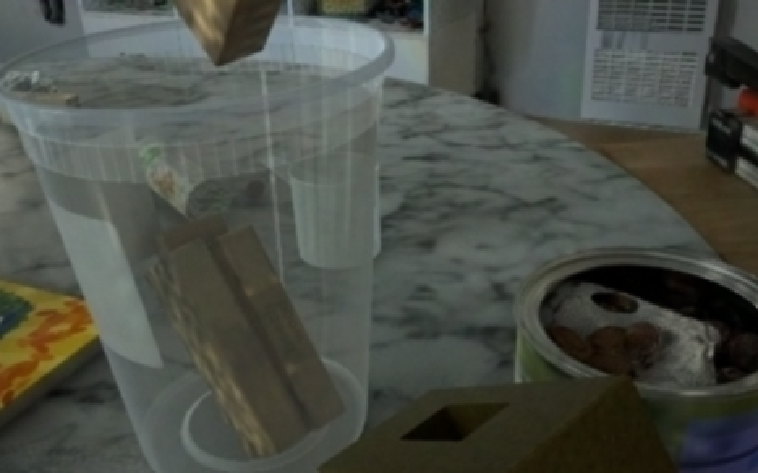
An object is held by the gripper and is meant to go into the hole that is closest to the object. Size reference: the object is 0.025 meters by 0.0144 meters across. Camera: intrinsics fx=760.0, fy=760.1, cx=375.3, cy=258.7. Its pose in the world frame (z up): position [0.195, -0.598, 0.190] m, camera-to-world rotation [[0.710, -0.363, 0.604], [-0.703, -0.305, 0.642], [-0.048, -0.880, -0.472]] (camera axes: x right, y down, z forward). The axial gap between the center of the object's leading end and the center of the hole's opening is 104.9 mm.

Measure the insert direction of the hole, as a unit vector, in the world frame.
[0.03, -0.56, -0.83]

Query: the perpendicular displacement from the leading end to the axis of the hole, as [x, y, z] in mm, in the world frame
[1.9, 1.4, -0.9]

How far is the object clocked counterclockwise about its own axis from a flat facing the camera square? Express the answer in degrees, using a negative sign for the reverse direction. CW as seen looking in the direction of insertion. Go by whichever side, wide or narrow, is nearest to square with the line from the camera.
33

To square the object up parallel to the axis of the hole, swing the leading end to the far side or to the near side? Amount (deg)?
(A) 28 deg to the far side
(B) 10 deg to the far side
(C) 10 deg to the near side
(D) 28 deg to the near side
B

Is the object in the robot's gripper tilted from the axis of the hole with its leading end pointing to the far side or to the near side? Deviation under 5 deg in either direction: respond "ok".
Near side

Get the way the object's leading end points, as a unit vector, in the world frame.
[0.04, -0.72, -0.69]

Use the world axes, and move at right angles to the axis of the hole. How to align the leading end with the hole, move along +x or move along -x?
+x
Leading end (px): (252, 28)
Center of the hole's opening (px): (452, 421)
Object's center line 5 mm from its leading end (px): (240, 11)
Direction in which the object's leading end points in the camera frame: [0.57, 0.82, -0.11]
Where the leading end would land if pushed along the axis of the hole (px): (452, 425)
